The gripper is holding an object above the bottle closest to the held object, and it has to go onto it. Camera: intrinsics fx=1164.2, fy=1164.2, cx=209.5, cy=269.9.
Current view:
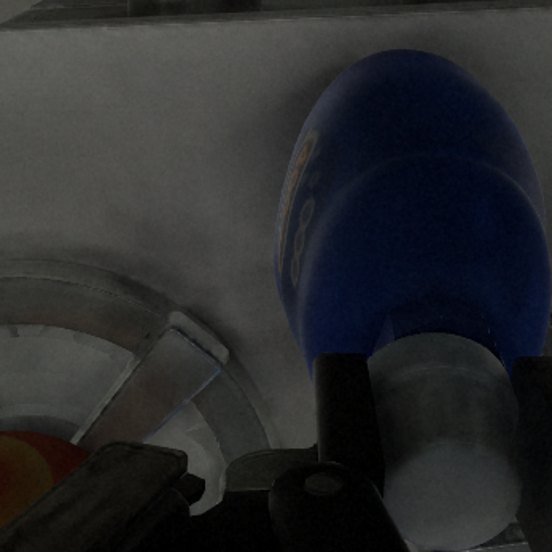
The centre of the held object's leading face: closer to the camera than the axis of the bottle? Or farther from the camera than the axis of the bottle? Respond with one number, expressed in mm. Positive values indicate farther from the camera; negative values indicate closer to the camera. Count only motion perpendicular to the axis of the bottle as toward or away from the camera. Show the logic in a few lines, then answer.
Leading end at (429, 401), bottle at (442, 377)
Gap along the axis ≈ 2.9 mm
Pushed straight on, it lands at (427, 393)
Its miss has a component of 12.5 px farther from the camera
Scale that way ≈ 5.97 px/mm
Offset = 12.5 / 5.97 = 2.1 mm
So: 2.1
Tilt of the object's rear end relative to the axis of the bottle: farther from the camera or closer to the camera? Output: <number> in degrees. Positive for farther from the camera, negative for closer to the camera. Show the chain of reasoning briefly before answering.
If it were straight, the object would be seen about 26° from end-on
It's seen about 34° from end-on
Its rear end leans 34 - 26 = 8° farther from the camera, so its leading end points closer to the camera
So: 8
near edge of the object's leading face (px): (411, 333)
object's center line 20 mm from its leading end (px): (448, 482)
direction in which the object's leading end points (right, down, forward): [0.04, -0.45, 0.89]
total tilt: 8°
